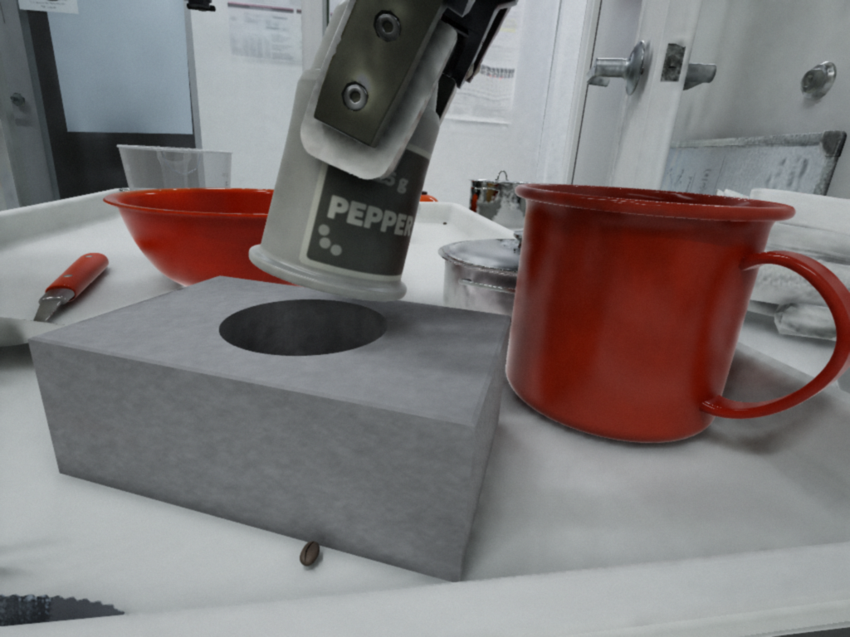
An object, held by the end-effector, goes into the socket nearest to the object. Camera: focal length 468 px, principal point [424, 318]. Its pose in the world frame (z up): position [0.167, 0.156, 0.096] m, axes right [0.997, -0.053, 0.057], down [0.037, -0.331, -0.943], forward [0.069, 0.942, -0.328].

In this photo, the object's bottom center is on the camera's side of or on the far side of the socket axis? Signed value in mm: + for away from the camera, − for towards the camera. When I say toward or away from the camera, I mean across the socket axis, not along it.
3.1

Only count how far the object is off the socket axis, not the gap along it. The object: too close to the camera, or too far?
Too far

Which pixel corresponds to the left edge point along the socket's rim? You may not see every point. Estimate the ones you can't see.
[220, 324]

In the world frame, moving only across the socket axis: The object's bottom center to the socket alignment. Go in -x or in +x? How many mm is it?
-x, 6.3 mm

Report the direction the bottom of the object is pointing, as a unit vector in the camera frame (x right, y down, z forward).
[-0.28, 0.93, 0.23]

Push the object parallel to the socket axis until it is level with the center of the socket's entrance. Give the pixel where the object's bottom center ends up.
[330, 319]

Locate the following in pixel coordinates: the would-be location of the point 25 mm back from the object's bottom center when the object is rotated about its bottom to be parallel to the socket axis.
[328, 189]

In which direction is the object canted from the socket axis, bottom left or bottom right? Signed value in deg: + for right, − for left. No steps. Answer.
-13.7

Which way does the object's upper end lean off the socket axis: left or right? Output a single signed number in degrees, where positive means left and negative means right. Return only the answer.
-13.7

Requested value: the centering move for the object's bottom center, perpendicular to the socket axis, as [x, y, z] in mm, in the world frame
[-6.3, -4.2, 0.0]

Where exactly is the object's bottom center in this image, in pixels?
[329, 276]

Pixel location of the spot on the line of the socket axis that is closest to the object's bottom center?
[305, 278]

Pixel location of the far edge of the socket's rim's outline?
[308, 299]

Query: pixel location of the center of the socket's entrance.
[306, 323]

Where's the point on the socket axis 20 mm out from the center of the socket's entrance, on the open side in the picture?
[305, 256]

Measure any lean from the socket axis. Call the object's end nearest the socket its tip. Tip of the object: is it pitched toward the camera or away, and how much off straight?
Toward, 2.1°

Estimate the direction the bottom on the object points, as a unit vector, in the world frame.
[-0.23, -0.07, -0.97]
